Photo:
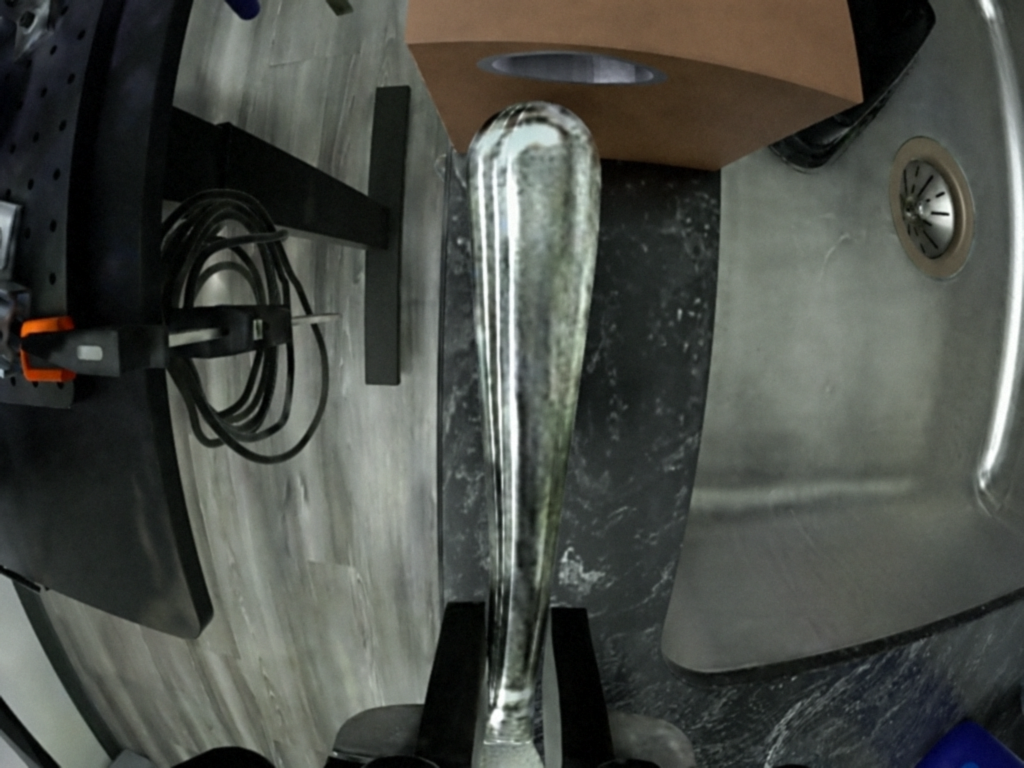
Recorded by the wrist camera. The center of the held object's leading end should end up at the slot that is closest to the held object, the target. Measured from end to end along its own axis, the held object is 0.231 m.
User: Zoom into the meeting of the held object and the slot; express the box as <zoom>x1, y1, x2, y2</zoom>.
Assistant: <zoom>180, 0, 730, 550</zoom>
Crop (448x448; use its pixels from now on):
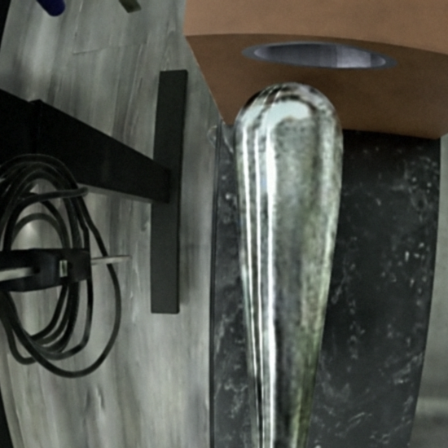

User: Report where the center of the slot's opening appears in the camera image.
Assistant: (321, 55)

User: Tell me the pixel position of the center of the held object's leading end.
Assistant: (291, 84)

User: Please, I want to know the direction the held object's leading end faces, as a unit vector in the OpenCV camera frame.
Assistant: [0.04, -0.99, -0.12]

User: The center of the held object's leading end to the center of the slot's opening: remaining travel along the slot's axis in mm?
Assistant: 7 mm

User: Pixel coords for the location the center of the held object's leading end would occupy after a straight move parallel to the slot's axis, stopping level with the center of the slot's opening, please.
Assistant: (292, 56)

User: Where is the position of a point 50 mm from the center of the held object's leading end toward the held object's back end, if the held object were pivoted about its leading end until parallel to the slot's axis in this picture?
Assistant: (285, 319)

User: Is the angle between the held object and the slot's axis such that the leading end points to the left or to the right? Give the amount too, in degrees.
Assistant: 0 deg

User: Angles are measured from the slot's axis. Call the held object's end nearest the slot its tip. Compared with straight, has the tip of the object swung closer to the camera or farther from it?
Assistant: farther

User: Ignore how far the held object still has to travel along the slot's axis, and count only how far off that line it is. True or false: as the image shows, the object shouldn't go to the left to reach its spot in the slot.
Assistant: True

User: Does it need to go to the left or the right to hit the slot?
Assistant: right
